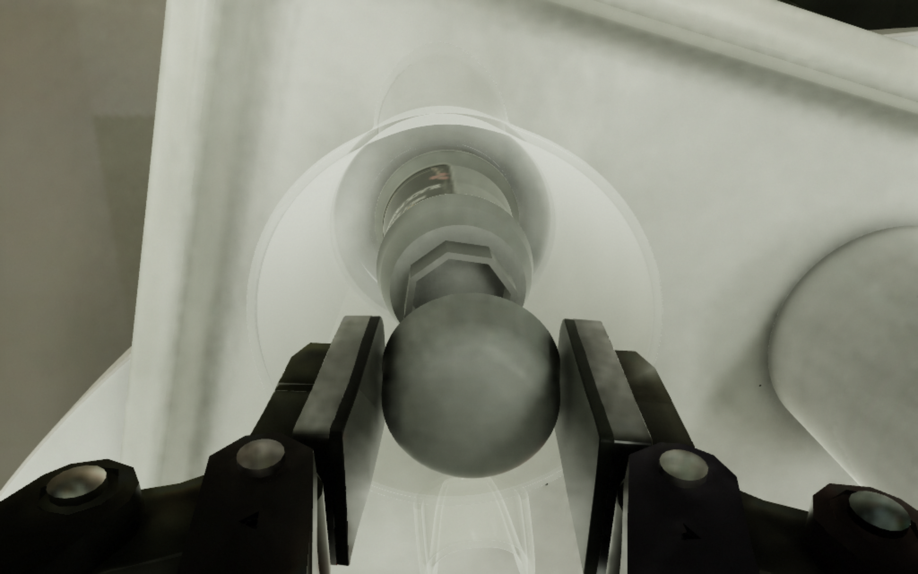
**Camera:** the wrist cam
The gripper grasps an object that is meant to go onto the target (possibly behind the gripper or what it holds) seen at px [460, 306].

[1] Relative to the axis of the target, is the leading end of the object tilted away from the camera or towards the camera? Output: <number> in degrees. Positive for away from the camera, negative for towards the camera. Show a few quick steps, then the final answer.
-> Leading end at (471, 374)
10 mm back along its center line: (470, 407)
If it were straight, that would be at (475, 405)
The difference has a component of 1.4 px away from the camera
At about 5.43 px/mm, that's 1.4 / 5.43 = 0.3 mm
Its tail end leans asin(0.3 / 10) = 2° that way, so its leading end points towards the camera
Answer: -2
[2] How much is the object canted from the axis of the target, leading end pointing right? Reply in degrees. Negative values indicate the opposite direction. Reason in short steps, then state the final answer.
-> Leading end at (471, 374)
10 mm back along its center line: (470, 407)
If it were straight, that would be at (475, 405)
The difference has a component of 5.7 px left
At about 6.27 px/mm, that's 5.7 / 6.27 = 0.9 mm
Its tail end leans asin(0.9 / 10) = 5° that way, so its leading end points right
Answer: 5
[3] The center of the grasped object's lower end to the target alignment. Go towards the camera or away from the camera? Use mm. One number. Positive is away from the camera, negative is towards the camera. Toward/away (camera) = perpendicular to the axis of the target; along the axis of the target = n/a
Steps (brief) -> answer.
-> Leading end at (471, 374), target at (460, 306)
Gap along the axis ≈ 30.5 mm
Pushed straight on, it lands at (460, 306)
Its miss has a component of 0.2 px away from the camera
Scale that way ≈ 4.27 px/mm
Offset = 0.2 / 4.27 = 0.0 mm
Answer: 0.0
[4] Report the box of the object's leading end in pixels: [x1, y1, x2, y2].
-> [381, 293, 561, 448]
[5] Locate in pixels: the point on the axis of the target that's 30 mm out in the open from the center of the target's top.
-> (471, 373)
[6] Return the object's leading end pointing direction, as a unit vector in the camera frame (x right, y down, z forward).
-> [0.03, -0.40, 0.92]
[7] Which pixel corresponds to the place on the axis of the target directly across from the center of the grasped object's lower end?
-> (471, 374)
